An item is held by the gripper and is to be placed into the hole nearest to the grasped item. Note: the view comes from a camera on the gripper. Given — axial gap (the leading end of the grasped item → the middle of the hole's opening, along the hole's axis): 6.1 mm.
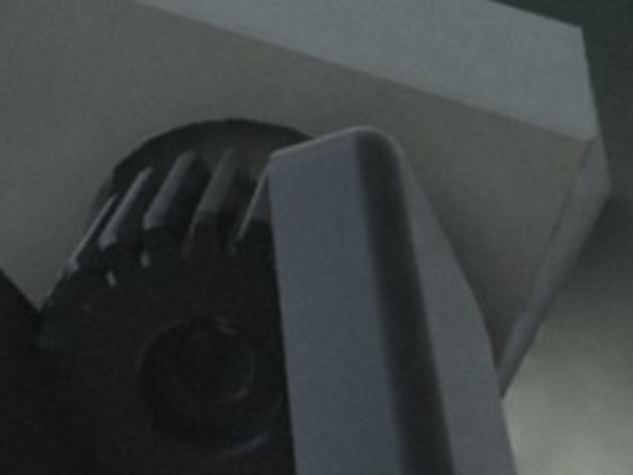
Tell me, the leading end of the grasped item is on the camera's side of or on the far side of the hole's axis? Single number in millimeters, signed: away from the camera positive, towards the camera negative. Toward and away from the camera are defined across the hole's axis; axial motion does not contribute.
-2

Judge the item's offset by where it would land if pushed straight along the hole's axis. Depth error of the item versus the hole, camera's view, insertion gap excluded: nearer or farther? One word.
nearer

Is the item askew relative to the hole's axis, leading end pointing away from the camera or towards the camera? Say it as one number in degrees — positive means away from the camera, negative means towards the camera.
5.1

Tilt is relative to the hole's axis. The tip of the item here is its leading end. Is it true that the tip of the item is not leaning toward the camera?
Yes

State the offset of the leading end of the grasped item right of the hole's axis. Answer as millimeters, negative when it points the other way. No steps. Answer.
0

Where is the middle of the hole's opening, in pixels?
(244, 274)

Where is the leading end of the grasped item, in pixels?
(239, 301)

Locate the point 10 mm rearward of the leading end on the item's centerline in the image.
(214, 373)

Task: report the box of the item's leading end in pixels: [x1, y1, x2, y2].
[80, 145, 404, 446]

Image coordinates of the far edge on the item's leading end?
(191, 435)

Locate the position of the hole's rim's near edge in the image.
(295, 130)

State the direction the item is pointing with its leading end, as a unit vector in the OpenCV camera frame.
[0.18, -0.29, 0.94]

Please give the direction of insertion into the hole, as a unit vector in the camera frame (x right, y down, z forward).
[0.20, -0.37, 0.91]

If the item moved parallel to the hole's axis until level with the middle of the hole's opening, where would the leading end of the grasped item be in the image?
(254, 257)

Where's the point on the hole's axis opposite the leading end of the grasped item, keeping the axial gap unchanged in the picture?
(228, 319)

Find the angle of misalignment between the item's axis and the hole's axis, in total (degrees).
5.1°
